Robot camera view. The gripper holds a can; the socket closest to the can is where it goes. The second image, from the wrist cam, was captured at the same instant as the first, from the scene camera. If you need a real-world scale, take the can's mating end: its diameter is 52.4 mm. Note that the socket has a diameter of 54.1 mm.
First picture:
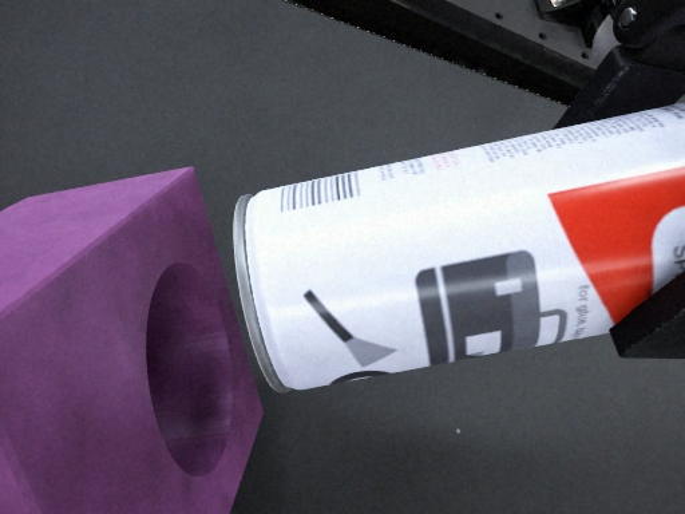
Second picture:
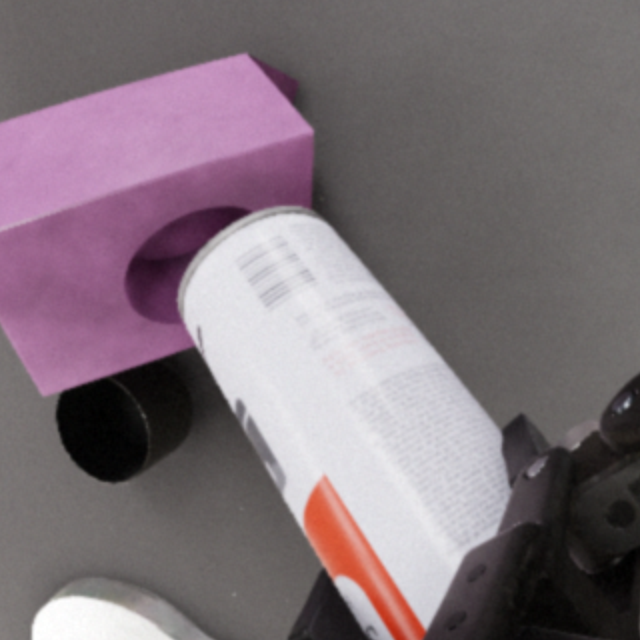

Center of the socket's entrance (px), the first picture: [195, 366]
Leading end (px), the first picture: [263, 293]
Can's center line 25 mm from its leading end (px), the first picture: [356, 275]
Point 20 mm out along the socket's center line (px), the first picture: [270, 355]
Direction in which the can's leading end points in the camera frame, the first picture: [-0.98, 0.19, 0.08]
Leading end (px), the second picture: [256, 274]
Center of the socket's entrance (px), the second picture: [203, 270]
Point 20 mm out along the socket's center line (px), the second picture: [224, 314]
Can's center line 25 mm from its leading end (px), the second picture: [297, 333]
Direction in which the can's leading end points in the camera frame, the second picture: [-0.42, -0.63, 0.65]
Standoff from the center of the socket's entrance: 1.86 cm
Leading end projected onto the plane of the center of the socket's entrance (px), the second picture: [234, 233]
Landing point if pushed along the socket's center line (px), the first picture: [195, 304]
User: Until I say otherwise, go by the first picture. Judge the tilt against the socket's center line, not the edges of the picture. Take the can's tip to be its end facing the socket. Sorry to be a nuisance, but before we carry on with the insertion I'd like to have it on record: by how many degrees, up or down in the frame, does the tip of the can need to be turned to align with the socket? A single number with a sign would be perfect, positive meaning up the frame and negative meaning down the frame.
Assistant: +2°
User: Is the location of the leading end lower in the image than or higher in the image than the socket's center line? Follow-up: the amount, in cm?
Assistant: 1.60 cm higher
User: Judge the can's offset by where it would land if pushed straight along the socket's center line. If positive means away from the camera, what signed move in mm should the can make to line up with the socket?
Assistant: -5.6 mm
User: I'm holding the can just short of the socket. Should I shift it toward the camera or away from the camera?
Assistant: I should shift it toward the camera.
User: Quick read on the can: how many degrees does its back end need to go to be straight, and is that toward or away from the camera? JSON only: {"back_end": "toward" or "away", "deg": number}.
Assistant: {"back_end": "toward", "deg": 4}
